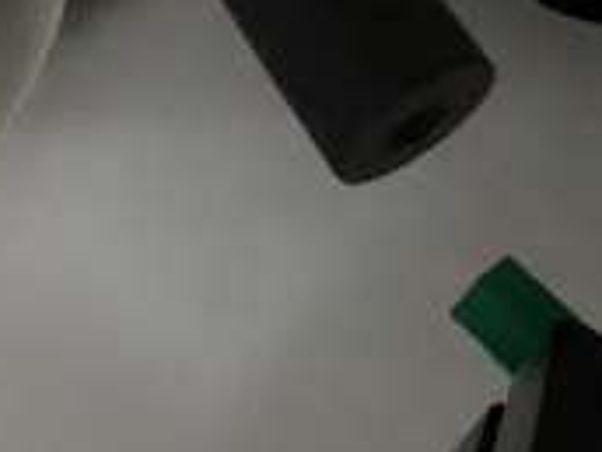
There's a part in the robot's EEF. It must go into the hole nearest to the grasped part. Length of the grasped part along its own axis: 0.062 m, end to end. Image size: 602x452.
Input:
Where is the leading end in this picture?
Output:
(478, 287)
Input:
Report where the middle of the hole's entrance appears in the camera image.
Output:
(418, 126)
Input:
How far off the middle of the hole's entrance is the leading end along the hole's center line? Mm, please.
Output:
18.1 mm
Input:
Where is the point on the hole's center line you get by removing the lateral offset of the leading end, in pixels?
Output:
(523, 269)
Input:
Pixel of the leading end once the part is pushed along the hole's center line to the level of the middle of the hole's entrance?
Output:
(364, 127)
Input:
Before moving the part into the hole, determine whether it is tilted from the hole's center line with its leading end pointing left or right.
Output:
Left
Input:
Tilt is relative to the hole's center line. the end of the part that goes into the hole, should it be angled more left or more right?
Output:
right
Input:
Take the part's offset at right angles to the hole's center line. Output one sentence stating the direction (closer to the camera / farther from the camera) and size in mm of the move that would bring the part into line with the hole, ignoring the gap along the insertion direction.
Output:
Move it 9.7 mm farther from the camera.
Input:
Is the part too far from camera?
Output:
No
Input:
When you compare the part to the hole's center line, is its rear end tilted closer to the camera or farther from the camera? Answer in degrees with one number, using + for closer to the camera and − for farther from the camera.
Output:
2
